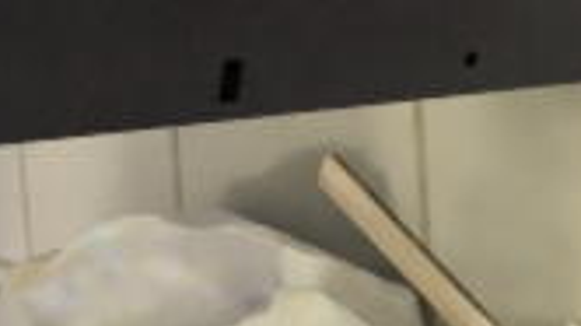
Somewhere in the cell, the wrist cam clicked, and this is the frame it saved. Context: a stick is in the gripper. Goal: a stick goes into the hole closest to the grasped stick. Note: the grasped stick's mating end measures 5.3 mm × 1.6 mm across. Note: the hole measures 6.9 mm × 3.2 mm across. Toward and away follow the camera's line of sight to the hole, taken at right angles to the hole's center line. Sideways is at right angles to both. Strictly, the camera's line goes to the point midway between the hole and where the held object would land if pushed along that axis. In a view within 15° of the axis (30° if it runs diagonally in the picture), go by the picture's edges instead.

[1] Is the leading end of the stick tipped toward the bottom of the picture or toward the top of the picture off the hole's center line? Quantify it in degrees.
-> 3° up

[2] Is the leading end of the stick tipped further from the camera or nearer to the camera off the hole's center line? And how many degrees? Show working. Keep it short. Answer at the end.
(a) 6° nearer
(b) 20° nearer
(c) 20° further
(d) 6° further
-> Leading end at [324, 165]
20 mm back along its center line: [426, 270]
If it were straight, that would be at [410, 245]
The difference has a component of 36.0 px further from the camera
At about 5.26 px/mm, that's 36.0 / 5.26 = 6.8 mm
Its rear end leans asin(6.8 / 20) = 20° that way, so its leading end points nearer to the camera
=> b
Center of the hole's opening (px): [231, 81]
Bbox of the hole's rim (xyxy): [218, 59, 243, 102]
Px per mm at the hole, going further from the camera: 5.4
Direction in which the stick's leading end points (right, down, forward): [-0.65, -0.65, 0.40]
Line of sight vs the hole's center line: 40°
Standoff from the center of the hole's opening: 26.3 mm
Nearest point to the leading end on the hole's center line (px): [327, 169]
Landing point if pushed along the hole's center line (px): [228, 77]
